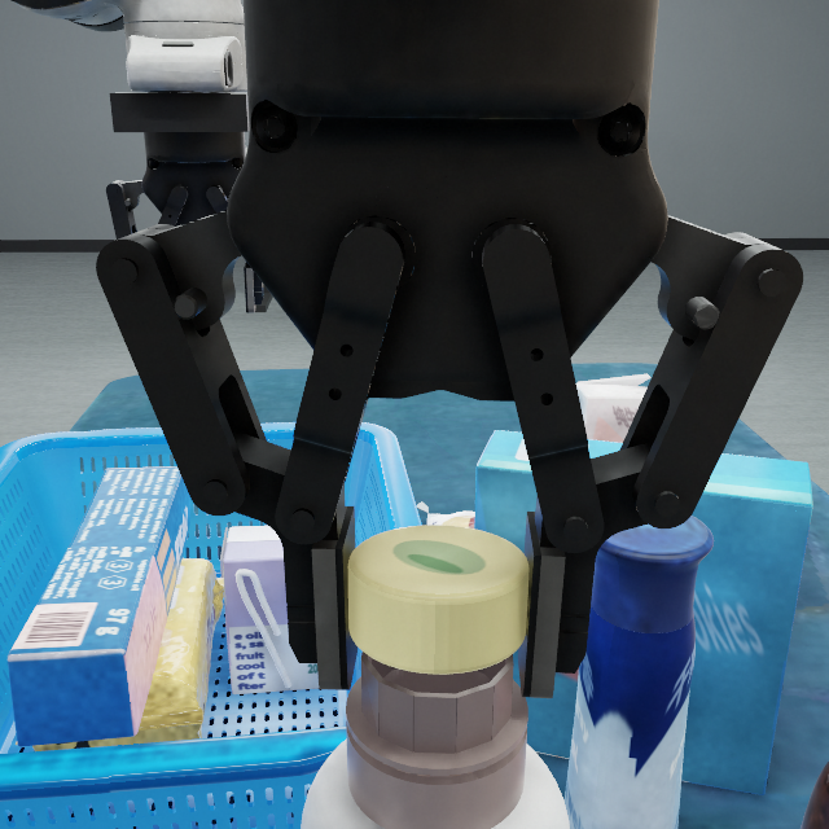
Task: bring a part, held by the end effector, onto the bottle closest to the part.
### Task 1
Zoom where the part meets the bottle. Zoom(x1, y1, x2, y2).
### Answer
zoom(260, 480, 570, 790)
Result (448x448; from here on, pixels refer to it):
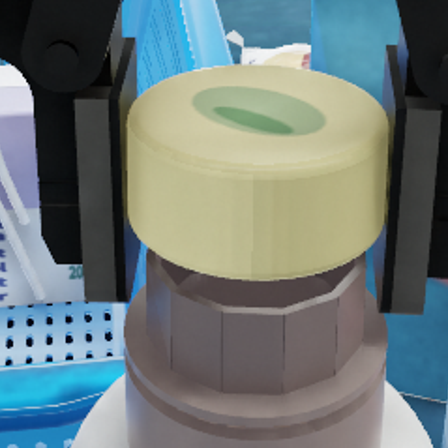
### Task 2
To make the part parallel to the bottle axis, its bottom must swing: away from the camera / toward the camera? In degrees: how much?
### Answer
away, 5 degrees
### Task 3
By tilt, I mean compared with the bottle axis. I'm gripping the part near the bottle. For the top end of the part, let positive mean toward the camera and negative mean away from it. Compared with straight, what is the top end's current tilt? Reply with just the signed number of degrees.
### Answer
-5
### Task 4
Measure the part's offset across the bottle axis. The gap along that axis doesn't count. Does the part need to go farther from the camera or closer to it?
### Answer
Closer to the camera, by 4 mm.
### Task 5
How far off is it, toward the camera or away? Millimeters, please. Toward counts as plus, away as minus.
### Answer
-4 mm
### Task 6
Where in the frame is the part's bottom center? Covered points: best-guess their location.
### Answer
(255, 215)
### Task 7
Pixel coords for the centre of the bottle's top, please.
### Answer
(256, 244)
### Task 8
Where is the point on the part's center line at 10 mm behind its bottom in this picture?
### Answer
(256, 157)
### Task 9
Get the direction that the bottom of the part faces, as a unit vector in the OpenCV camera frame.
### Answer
[-0.01, 0.97, 0.26]
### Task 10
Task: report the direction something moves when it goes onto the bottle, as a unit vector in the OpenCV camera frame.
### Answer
[0.00, 0.94, 0.34]
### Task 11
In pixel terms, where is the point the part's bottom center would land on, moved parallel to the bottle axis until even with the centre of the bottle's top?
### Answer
(255, 229)
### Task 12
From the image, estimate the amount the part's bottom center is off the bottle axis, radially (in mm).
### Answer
4 mm
